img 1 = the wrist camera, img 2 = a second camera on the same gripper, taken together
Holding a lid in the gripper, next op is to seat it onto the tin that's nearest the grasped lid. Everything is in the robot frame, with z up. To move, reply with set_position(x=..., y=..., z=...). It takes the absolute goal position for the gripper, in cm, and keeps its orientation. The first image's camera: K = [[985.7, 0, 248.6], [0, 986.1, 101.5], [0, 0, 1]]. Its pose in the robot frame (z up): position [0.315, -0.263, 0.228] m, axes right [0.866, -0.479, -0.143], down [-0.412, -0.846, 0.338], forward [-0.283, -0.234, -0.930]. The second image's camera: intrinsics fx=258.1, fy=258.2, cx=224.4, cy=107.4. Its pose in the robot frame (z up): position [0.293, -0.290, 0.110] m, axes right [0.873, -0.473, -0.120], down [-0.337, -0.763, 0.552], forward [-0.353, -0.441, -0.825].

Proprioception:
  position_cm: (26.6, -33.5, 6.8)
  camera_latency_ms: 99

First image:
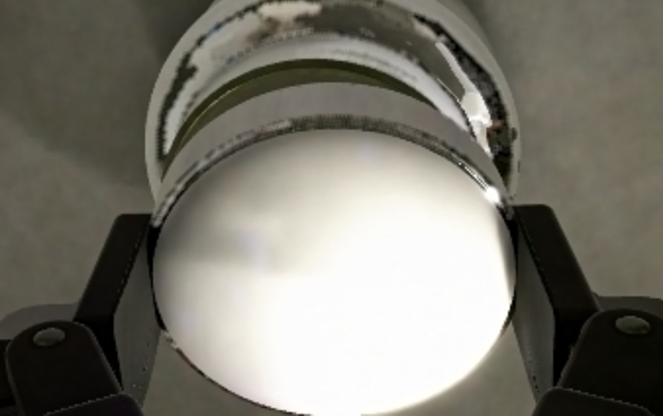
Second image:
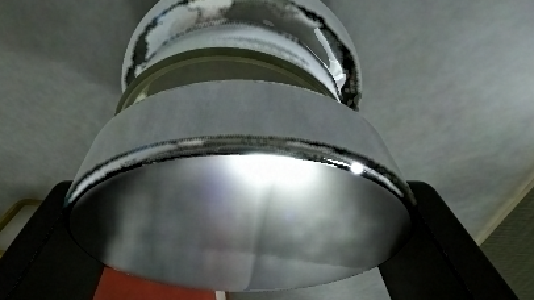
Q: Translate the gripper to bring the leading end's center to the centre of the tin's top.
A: set_position(x=26.4, y=-33.3, z=6.0)
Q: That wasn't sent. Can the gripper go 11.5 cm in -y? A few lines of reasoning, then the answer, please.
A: Now at (26.6, -33.5, 6.8)
Move by (0.0, -11.5, 0.0)
x: 26.6 + 0.0 = 26.6
y: -33.5 - 11.5 = -45.0
z: 6.8 + 0.0 = 6.8
=> set_position(x=26.6, y=-45.0, z=6.8)
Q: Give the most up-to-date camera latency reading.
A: 99 ms
